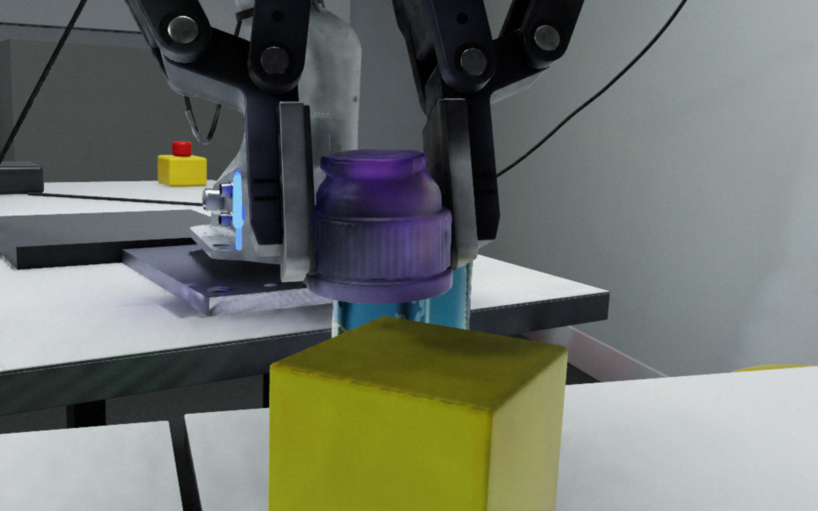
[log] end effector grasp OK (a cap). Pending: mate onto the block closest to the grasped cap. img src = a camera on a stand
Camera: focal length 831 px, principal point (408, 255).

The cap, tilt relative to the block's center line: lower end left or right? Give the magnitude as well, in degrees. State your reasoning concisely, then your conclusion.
Lower end at (379, 284)
20 mm back along its center line: (378, 194)
If it were straight, that would be at (383, 194)
The difference has a component of 4.0 px left
At about 4.66 px/mm, that's 4.0 / 4.66 = 0.9 mm
Its upper end leans asin(0.9 / 20) = 3° that way, so its lower end points right
So: right, 3°
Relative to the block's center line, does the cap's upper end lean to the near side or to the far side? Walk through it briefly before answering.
Lower end at (379, 284)
20 mm back along its center line: (378, 194)
If it were straight, that would be at (383, 194)
The difference has a component of 0.4 px to the near side
At about 0.53 px/mm, that's 0.4 / 0.53 = 0.8 mm
Its upper end leans asin(0.8 / 20) = 2° that way, so its lower end points to the far side
So: near side
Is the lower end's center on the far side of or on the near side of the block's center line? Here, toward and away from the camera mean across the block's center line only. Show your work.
Lower end at (379, 284), block at (427, 353)
Gap along the axis ≈ 14.6 mm
Pushed straight on, it lands at (377, 349)
Its miss has a component of 2.6 px to the far side
Scale that way ≈ 1.33 px/mm
Offset = 2.6 / 1.33 = 2.0 mm
So: far side
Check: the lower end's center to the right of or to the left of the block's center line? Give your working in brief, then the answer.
Lower end at (379, 284), block at (427, 353)
Gap along the axis ≈ 14.6 mm
Pushed straight on, it lands at (377, 349)
Its miss has a component of 50.9 px left
Scale that way ≈ 4.52 px/mm
Offset = 50.9 / 4.52 = 11.3 mm
So: left
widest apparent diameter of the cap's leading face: 146 px
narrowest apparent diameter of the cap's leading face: 36 px
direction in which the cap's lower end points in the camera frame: [0.00, 0.98, 0.22]
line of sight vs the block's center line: 73°
